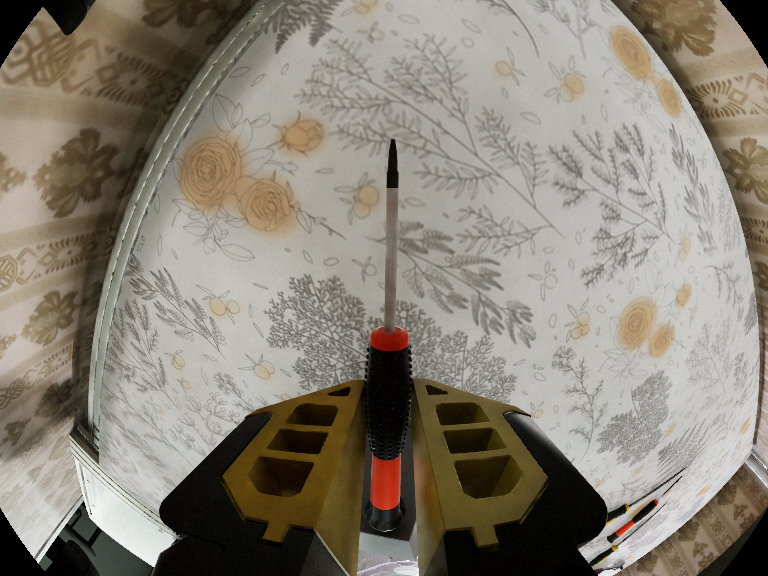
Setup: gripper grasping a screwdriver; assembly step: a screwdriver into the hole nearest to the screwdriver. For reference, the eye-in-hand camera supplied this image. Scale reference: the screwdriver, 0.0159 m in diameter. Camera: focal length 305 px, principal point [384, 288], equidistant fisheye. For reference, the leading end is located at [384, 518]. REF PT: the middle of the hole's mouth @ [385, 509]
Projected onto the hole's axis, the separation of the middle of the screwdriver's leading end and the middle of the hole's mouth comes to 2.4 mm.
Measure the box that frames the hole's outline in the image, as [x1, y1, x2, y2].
[364, 493, 405, 526]

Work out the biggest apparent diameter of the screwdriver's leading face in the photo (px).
35 px

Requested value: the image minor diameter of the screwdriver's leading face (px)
28 px

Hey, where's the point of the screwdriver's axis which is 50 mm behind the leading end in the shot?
[386, 446]

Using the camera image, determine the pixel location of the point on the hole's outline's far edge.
[379, 494]

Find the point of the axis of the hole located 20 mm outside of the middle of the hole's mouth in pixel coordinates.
[376, 487]

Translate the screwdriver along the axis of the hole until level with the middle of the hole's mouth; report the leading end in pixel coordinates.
[385, 520]

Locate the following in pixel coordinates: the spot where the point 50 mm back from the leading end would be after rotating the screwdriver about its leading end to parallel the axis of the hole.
[359, 449]

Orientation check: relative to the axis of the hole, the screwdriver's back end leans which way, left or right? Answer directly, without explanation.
right

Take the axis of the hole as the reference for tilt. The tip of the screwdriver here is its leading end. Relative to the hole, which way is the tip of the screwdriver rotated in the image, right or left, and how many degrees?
Left, 11 degrees

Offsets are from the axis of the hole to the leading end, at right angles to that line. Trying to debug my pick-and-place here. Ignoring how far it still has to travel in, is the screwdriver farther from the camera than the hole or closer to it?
Closer

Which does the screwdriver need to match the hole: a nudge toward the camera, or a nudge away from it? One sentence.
It needs a nudge away from the camera.

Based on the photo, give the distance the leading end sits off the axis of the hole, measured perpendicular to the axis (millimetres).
6 mm
